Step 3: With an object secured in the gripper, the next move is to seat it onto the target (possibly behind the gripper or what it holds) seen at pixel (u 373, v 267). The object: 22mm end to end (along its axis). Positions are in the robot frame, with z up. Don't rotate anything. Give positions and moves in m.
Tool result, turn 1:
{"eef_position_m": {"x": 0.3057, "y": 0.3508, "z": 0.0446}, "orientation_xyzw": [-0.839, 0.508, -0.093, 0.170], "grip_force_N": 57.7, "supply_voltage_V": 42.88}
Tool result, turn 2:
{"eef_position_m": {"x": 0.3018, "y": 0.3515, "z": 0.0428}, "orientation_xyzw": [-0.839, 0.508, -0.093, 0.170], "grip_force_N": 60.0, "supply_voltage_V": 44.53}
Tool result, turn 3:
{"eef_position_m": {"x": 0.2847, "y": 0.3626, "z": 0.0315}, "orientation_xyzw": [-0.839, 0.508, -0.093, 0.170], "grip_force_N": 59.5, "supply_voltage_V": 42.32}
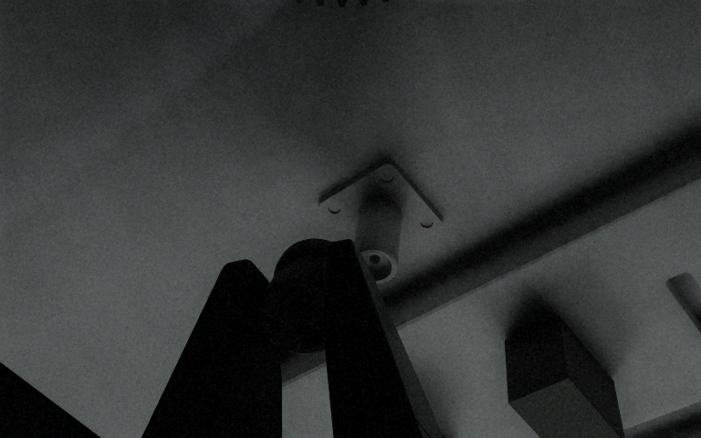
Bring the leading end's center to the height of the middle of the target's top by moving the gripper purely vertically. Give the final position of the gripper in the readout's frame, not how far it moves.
{"x": 0.2847, "y": 0.3626, "z": 0.0291}

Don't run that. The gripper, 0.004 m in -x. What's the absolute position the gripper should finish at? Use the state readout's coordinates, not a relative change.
{"x": 0.2807, "y": 0.3626, "z": 0.0315}

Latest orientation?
[-0.839, 0.508, -0.093, 0.170]

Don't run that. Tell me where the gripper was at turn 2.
{"x": 0.3018, "y": 0.3515, "z": 0.0428}
